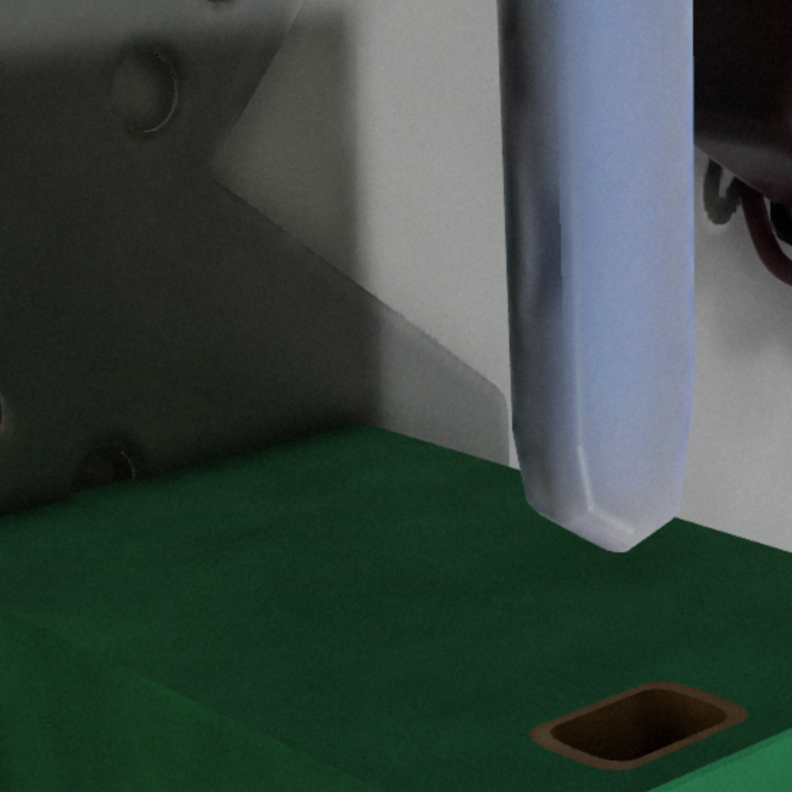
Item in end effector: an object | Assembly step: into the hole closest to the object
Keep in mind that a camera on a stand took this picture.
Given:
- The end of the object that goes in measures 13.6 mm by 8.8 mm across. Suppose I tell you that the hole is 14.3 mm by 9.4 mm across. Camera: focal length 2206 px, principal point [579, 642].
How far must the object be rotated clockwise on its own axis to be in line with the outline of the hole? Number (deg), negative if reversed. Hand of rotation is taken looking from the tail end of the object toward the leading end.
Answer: -12
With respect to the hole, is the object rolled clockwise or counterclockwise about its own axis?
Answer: Clockwise
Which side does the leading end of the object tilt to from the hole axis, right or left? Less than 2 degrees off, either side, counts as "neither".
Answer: neither
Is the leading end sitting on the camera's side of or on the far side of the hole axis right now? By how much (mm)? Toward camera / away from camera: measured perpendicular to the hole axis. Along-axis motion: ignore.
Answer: 0.6 mm to the camera's side
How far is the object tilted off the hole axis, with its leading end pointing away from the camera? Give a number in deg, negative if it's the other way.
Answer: 0
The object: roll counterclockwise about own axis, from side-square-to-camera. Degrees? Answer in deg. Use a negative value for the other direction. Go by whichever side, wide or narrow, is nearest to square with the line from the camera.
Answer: 32
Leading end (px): [610, 544]
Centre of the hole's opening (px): [639, 723]
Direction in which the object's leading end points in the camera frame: [0.03, 0.93, 0.36]
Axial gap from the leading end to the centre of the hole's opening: 15.9 mm
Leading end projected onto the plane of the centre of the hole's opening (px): [612, 726]
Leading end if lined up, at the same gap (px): [639, 542]
